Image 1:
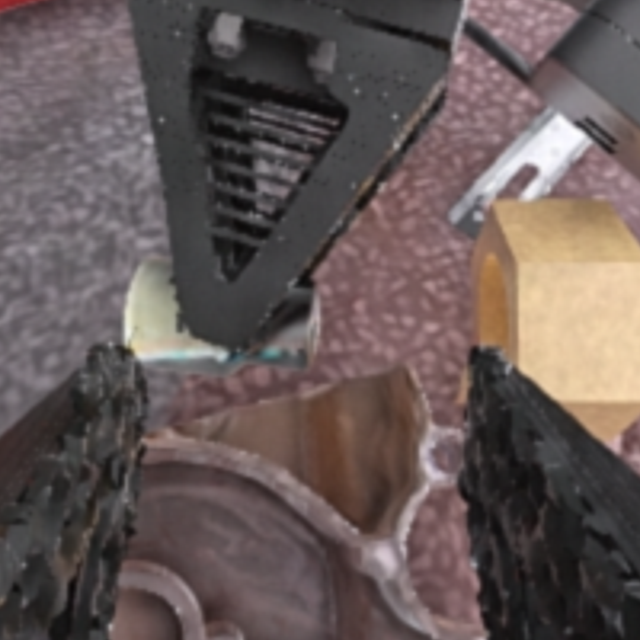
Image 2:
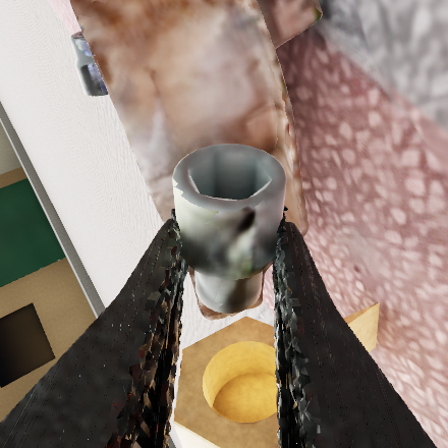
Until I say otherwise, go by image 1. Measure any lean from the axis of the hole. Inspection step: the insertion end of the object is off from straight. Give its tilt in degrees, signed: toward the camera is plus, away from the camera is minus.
8.0°
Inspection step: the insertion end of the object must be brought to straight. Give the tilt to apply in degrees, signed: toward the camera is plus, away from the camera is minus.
-8.0°
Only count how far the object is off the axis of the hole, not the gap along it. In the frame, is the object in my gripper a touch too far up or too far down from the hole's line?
down
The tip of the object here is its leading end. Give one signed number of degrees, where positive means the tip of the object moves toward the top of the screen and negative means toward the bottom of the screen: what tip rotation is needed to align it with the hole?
6.4
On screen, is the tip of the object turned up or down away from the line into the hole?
down
